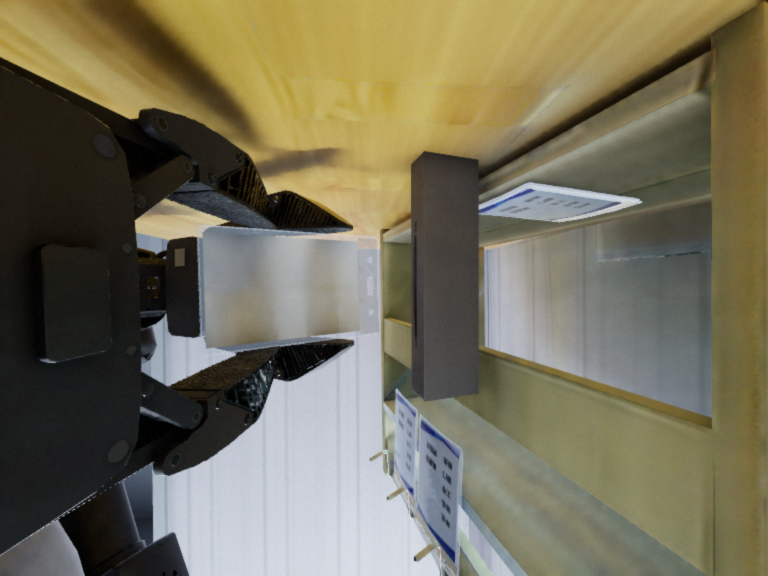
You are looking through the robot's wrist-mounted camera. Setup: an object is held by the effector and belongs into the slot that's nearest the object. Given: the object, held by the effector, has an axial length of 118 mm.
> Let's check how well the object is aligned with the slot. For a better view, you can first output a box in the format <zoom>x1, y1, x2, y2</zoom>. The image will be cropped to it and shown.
<zoom>120, 120, 450, 450</zoom>
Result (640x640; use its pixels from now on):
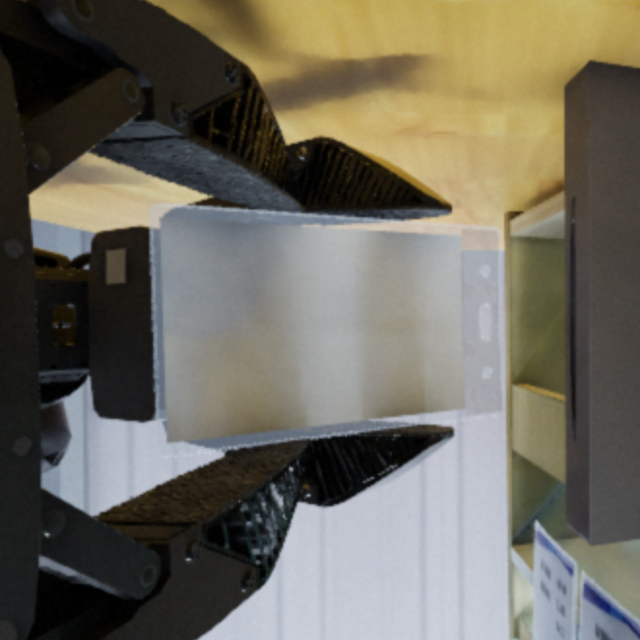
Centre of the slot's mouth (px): (572, 319)
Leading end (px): (501, 321)
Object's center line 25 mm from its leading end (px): (444, 323)
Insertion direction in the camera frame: [0.95, -0.01, 0.32]
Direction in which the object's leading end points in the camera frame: [0.86, -0.03, 0.51]
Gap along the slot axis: 21.0 mm
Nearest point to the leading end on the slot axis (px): (519, 319)
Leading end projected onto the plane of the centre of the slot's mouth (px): (550, 321)
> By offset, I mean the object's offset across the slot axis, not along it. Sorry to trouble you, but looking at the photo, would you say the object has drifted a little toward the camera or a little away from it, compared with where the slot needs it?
away
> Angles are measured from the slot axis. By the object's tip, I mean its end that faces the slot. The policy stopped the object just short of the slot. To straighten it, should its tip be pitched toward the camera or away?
Its tip should be pitched toward the camera.
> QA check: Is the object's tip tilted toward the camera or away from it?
The tip is tilted 12° away from the camera.
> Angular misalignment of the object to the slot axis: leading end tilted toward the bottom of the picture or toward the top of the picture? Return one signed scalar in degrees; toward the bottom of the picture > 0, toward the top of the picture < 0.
-1
